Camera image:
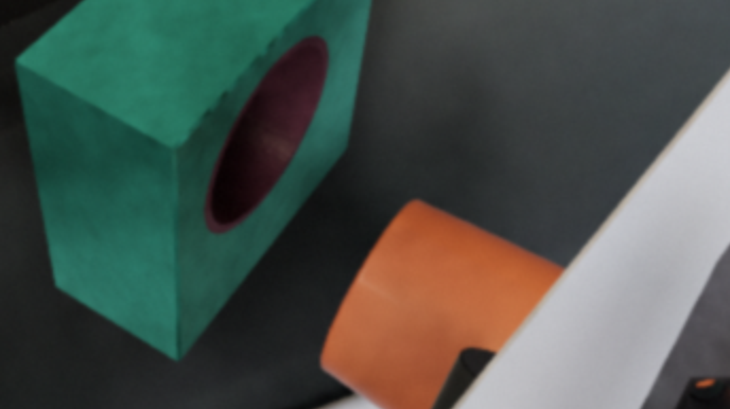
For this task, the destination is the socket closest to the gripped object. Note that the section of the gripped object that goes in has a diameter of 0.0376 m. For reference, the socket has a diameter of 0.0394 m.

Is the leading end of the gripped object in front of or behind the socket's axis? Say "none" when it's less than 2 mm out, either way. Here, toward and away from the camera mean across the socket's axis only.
In front
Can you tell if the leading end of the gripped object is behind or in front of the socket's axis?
In front
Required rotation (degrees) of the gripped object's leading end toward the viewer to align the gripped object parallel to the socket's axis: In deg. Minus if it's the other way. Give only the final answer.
-1
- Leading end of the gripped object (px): (370, 282)
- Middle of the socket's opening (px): (269, 135)
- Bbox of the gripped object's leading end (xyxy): [318, 197, 417, 367]
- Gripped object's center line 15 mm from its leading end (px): (443, 324)
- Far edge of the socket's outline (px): (293, 152)
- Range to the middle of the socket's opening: 21.7 cm
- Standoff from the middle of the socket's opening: 32.5 mm
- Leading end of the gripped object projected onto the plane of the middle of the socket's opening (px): (219, 197)
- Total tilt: 1 deg
